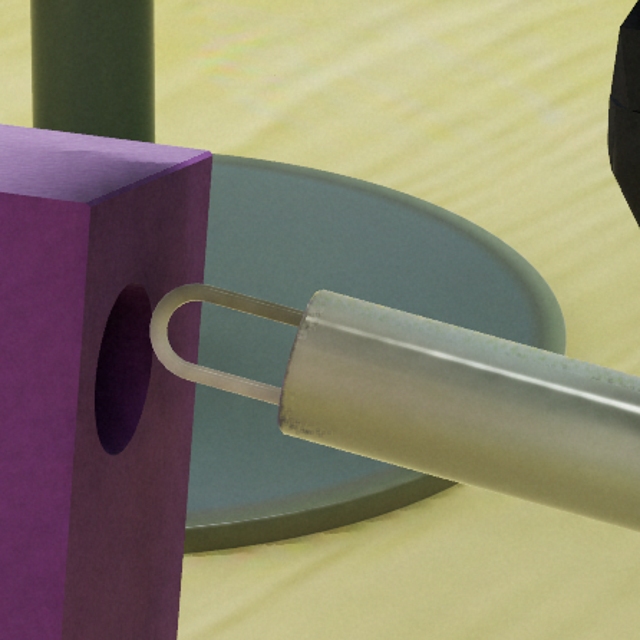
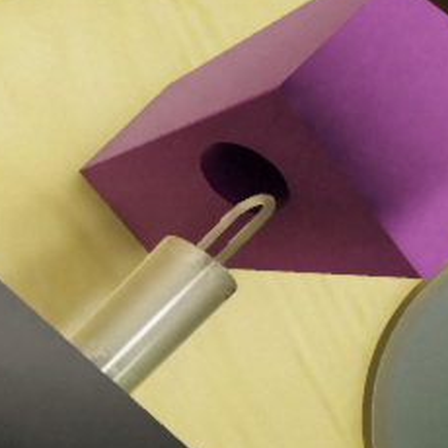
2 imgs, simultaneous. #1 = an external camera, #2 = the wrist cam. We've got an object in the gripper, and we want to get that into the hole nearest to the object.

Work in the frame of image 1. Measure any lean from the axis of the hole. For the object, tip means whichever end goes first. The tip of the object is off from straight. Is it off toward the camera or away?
toward

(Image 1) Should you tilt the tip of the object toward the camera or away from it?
away

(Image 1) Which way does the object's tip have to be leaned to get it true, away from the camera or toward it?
Away

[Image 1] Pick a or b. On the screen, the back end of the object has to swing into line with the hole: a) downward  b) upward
b

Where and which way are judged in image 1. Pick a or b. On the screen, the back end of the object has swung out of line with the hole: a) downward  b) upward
a

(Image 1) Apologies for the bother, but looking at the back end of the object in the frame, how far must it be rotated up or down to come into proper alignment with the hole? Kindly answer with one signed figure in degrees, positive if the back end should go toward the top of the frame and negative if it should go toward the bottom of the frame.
+7°

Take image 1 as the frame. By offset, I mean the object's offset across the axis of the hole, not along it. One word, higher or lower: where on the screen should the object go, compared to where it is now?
lower

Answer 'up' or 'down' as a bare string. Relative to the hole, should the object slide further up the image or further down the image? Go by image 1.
down

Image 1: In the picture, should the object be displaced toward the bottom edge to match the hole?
Yes

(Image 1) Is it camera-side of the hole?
No.
